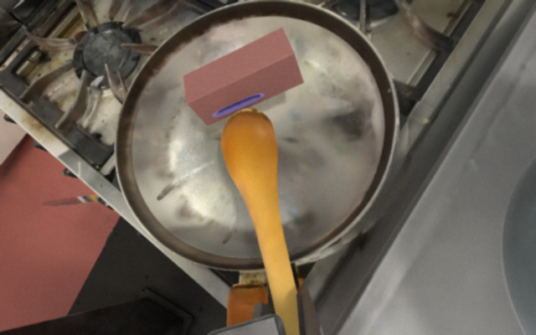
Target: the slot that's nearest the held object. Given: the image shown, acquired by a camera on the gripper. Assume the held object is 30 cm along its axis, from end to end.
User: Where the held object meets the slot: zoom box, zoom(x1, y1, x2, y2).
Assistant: zoom(130, 70, 330, 270)
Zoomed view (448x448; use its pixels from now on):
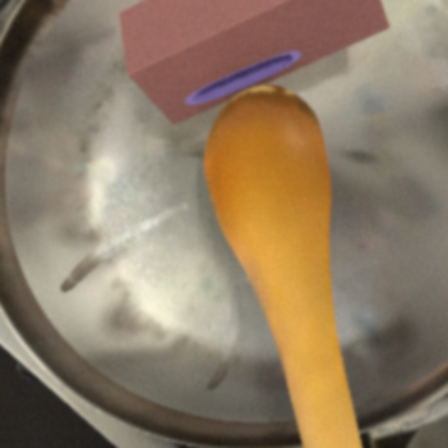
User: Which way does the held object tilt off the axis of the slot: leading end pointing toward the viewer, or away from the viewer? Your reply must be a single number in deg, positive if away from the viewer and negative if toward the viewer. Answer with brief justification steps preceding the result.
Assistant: Leading end at [247, 91]
50 mm back along its center line: [272, 194]
If it were straight, that would be at [274, 197]
The difference has a component of 3.0 px toward the viewer
At about 1.63 px/mm, that's 3.0 / 1.63 = 1.8 mm
Its tail end leans asin(1.8 / 50) = 2° that way, so its leading end points away from the viewer
Answer: 2
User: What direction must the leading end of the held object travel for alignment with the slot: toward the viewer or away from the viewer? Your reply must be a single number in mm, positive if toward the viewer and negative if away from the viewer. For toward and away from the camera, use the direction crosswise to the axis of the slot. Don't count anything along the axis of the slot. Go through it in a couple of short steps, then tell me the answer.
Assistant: Leading end at [247, 91], slot at [242, 78]
Gap along the axis ≈ 4.0 mm
Pushed straight in, it lands at [245, 84]
Its miss has a component of 6.4 px away from the viewer
Scale that way ≈ 1.85 px/mm
Offset = 6.4 / 1.85 = 3.5 mm
Answer: 3.5
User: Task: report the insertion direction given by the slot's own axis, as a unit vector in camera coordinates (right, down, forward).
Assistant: [-0.24, -0.82, 0.52]
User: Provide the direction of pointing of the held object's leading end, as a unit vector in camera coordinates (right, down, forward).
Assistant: [-0.22, -0.81, 0.55]
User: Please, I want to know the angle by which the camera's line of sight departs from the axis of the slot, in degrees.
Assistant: 46°
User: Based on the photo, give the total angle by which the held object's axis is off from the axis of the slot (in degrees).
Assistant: 2°
